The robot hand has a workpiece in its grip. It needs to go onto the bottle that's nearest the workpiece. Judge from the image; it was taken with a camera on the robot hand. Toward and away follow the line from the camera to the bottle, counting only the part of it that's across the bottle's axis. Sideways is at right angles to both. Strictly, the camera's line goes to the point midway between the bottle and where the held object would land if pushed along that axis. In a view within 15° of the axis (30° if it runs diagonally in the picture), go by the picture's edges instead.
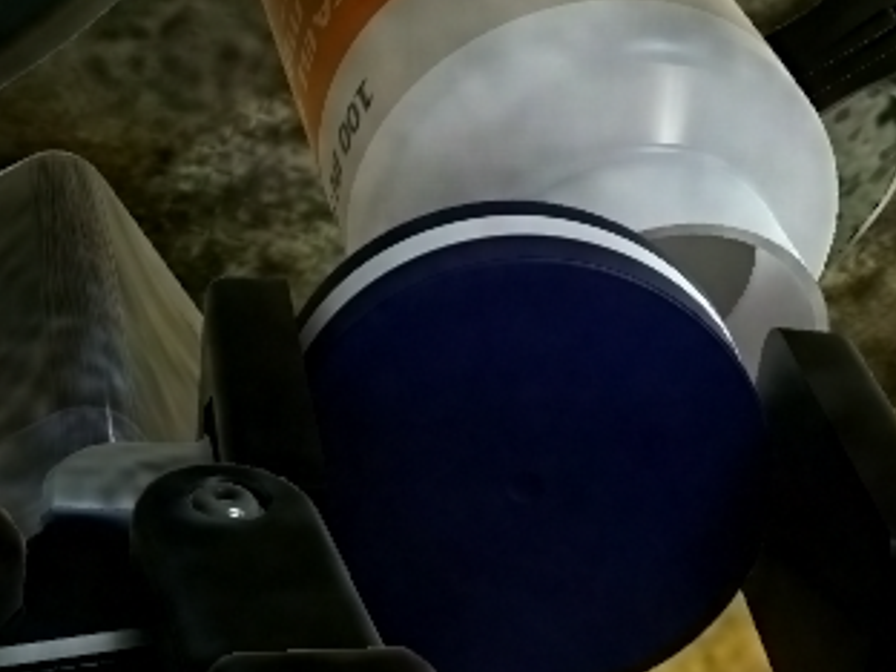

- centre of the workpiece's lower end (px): (501, 420)
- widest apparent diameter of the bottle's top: 345 px
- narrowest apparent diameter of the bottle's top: 249 px
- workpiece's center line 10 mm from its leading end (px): (518, 469)
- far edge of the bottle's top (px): (710, 473)
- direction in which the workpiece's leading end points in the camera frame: [0.10, -0.27, 0.96]
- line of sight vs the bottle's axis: 43°
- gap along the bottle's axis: 16 mm
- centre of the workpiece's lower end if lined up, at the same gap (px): (719, 470)
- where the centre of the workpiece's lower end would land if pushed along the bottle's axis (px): (458, 312)
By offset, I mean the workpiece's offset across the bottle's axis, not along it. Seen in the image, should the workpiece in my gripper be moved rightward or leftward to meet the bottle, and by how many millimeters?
Rightward, 15 mm
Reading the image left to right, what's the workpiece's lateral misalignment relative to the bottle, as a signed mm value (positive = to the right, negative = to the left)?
-15 mm
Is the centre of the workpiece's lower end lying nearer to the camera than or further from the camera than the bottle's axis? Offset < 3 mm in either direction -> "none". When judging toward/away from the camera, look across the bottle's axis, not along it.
nearer
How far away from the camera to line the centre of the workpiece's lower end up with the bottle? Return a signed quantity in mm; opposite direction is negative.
15
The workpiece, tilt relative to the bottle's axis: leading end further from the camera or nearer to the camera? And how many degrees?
18° further
